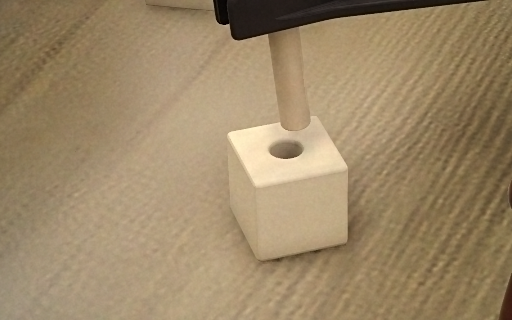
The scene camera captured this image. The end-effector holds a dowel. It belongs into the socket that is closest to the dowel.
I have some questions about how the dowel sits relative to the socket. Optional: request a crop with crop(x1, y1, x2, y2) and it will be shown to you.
crop(180, 10, 370, 200)
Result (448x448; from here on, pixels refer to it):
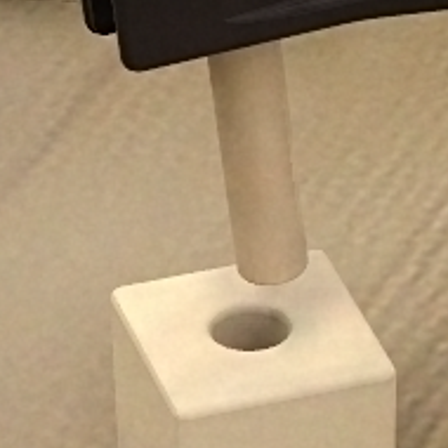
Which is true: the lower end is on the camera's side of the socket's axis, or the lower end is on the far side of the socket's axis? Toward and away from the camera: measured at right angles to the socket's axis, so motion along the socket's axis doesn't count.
Camera's side
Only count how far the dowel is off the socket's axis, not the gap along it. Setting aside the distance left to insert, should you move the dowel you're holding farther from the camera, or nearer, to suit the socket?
Farther
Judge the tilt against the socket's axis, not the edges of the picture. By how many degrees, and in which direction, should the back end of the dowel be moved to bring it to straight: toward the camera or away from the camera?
2°, away from the camera
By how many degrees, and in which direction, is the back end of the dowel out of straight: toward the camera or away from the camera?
2°, toward the camera
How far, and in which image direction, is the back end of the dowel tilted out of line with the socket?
5° to the left
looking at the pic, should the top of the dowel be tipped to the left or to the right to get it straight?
right
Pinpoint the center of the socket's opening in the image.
(250, 325)
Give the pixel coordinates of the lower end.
(272, 266)
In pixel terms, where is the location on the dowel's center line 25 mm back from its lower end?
(249, 94)
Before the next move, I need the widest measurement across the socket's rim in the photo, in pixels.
82 px
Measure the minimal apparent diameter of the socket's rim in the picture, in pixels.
45 px
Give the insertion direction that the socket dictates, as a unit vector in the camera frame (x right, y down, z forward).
[0.03, 0.83, 0.56]
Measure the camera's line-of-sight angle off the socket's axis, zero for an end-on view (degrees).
57 deg
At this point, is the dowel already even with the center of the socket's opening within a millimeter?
No
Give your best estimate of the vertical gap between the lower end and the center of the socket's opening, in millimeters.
10 mm
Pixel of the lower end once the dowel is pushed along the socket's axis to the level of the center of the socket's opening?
(274, 332)
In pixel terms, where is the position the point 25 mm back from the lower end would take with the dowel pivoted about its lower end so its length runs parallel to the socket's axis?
(269, 88)
